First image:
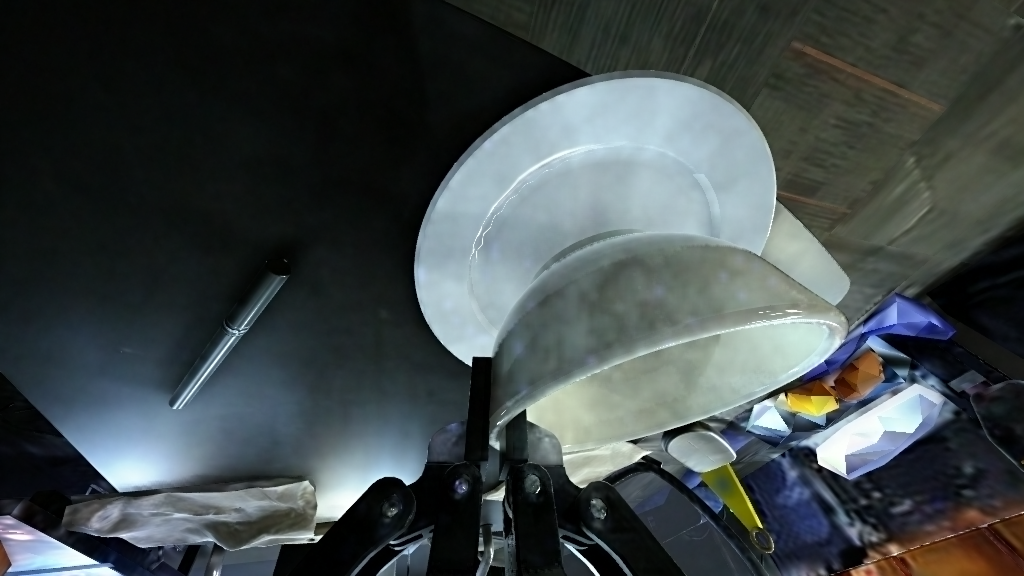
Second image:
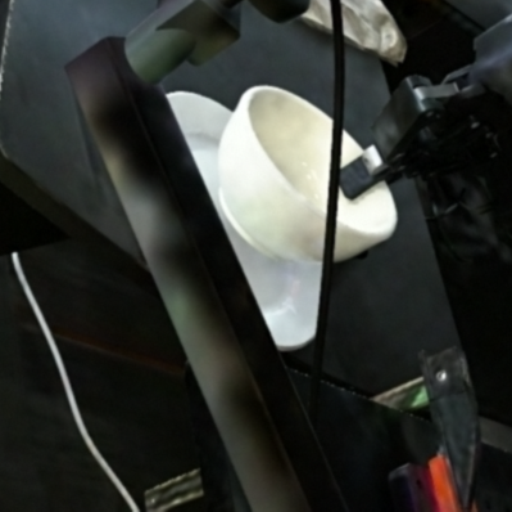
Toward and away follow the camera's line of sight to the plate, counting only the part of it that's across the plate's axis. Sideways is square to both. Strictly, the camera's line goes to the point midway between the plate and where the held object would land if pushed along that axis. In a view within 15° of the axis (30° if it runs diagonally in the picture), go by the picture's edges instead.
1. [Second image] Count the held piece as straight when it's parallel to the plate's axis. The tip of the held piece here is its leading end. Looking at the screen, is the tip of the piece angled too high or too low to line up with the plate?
Too low
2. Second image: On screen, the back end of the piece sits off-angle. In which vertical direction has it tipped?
Up
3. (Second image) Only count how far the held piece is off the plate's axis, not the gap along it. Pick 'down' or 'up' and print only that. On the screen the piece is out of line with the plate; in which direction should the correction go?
up
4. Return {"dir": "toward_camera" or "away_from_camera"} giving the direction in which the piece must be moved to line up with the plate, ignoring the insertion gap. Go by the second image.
{"dir": "toward_camera"}
